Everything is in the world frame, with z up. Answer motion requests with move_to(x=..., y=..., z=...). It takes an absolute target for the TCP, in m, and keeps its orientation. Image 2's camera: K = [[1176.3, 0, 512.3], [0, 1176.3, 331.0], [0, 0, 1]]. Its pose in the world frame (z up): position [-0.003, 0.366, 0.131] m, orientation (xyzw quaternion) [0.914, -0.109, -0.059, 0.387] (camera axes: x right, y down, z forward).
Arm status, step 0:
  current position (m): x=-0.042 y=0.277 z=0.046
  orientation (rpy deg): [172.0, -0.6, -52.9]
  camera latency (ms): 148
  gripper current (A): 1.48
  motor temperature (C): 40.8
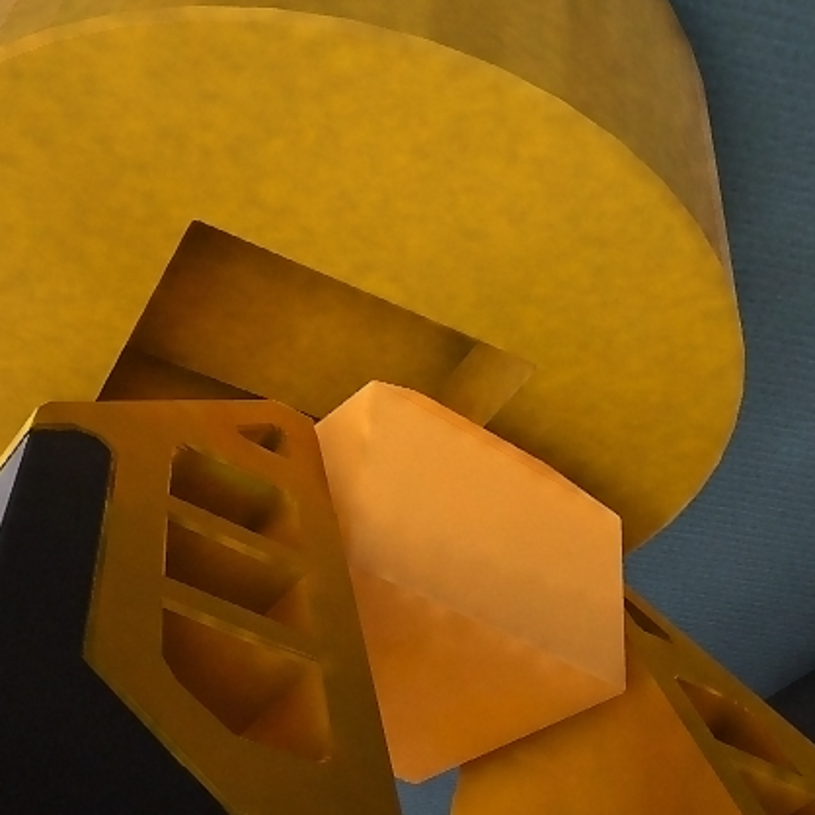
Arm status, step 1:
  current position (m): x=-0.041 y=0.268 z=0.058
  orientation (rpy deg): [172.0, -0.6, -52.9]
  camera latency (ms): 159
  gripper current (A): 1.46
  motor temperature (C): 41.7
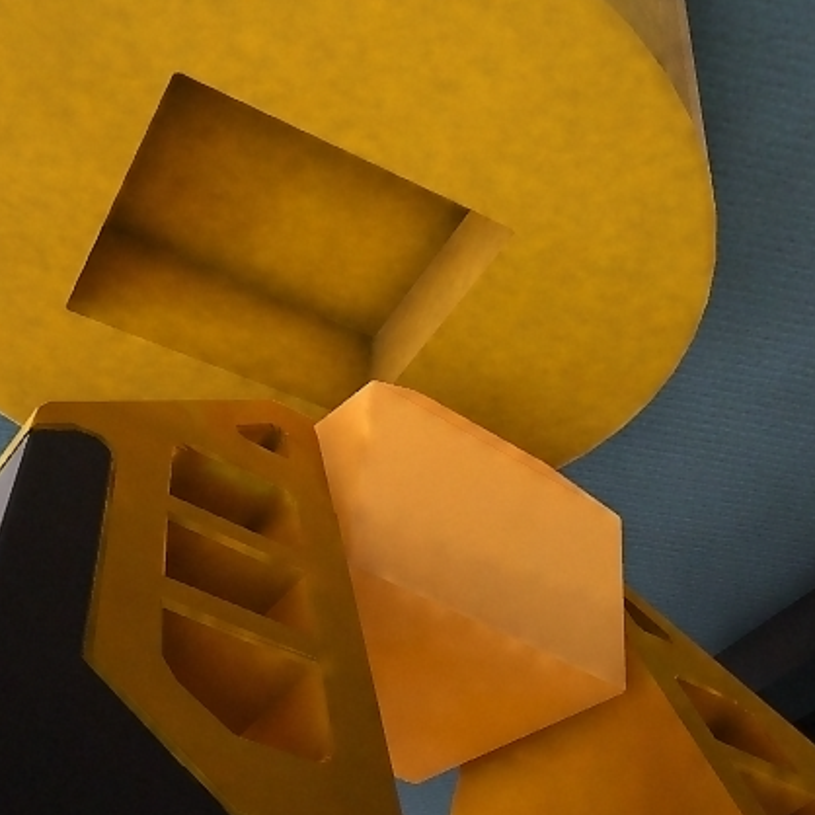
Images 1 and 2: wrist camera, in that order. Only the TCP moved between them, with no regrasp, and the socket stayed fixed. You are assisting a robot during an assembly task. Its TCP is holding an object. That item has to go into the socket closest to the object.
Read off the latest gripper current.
1.46 A

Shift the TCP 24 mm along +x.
move_to(x=-0.017, y=0.268, z=0.058)
